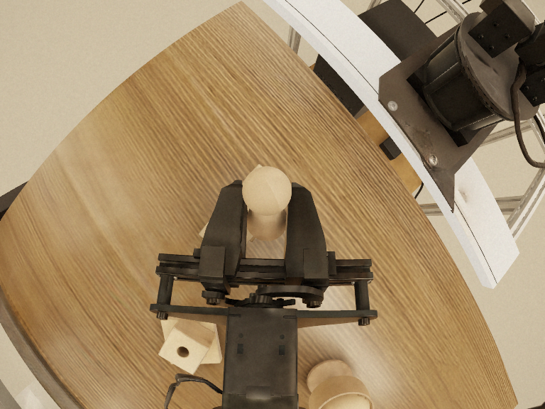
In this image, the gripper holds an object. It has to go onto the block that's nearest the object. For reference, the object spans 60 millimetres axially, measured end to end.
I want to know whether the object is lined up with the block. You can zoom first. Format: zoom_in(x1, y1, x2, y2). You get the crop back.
zoom_in(190, 110, 440, 360)
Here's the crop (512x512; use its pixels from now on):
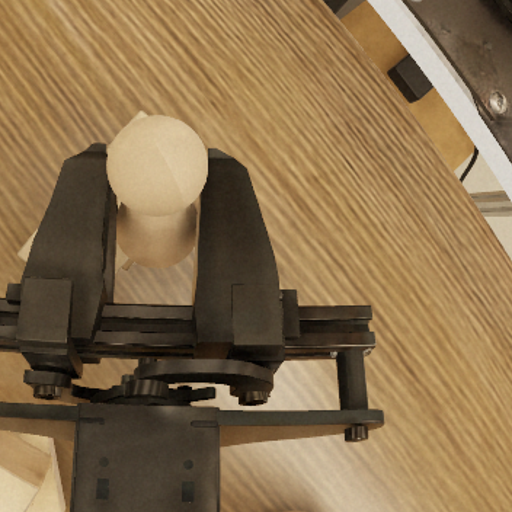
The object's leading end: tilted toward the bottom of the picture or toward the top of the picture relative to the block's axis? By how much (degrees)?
15° down
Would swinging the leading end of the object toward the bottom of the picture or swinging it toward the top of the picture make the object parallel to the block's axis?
up
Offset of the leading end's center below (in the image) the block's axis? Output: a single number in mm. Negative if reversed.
4.6
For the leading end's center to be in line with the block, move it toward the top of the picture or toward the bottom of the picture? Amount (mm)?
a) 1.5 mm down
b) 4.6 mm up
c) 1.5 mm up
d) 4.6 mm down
b
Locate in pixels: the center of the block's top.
(111, 210)
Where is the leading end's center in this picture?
(157, 226)
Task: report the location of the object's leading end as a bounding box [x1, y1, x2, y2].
[114, 186, 199, 268]
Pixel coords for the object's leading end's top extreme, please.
(157, 186)
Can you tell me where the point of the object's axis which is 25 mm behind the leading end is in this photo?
(157, 201)
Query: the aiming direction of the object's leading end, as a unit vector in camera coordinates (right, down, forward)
[-0.02, 0.30, 0.95]
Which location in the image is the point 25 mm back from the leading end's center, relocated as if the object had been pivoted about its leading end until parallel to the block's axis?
(157, 228)
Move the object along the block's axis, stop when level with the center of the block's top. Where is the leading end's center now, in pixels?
(156, 225)
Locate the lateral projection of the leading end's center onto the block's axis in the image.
(107, 210)
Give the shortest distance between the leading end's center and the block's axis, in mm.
15.0
